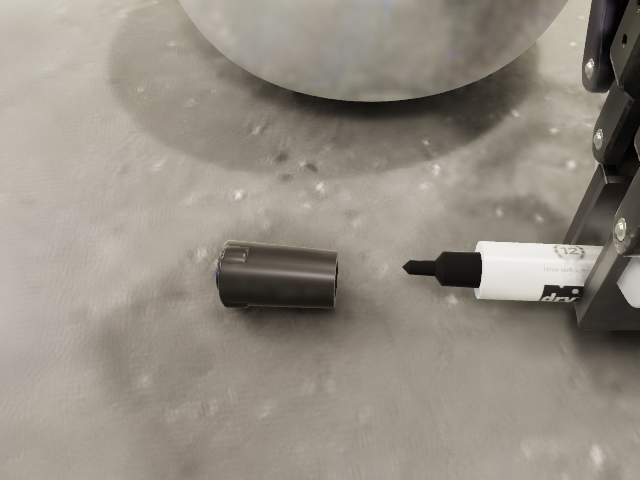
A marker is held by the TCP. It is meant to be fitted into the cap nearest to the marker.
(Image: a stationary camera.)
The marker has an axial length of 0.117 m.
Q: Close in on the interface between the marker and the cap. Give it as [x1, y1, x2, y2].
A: [240, 130, 520, 410]
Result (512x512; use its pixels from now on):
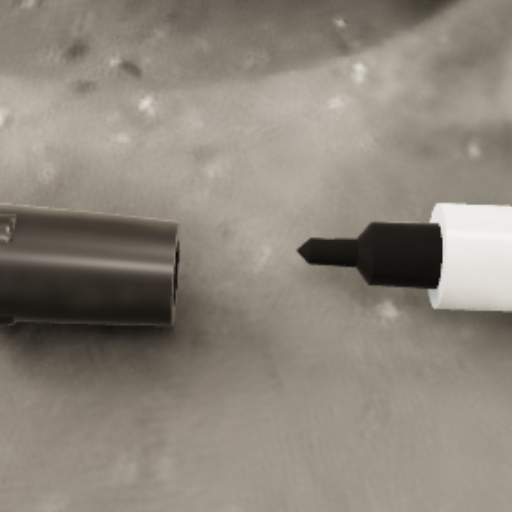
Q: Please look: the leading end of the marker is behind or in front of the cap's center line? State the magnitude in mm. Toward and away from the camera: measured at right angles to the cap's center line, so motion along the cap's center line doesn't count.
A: Hard to tell from this view: somewhere between 6.0 mm in front and 15.0 mm behind. A closer look or another angle would help.
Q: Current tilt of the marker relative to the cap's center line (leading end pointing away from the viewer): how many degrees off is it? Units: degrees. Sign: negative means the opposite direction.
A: -3
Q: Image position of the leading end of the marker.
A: [295, 250]
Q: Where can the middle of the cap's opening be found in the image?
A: [175, 273]
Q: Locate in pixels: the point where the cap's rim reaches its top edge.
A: [178, 238]
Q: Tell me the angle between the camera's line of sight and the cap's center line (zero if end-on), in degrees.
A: 87°
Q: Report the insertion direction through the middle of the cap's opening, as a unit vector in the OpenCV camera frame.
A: [-0.99, -0.06, 0.08]
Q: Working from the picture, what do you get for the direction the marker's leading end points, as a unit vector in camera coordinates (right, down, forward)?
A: [-1.00, -0.04, 0.03]
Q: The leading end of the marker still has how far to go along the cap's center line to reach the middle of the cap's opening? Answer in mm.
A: 18.0 mm
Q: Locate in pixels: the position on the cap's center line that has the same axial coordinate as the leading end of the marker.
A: [293, 281]
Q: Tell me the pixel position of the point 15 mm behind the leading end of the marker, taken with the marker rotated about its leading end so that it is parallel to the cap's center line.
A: [396, 257]
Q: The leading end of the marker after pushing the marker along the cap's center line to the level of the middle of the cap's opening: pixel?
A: [176, 242]
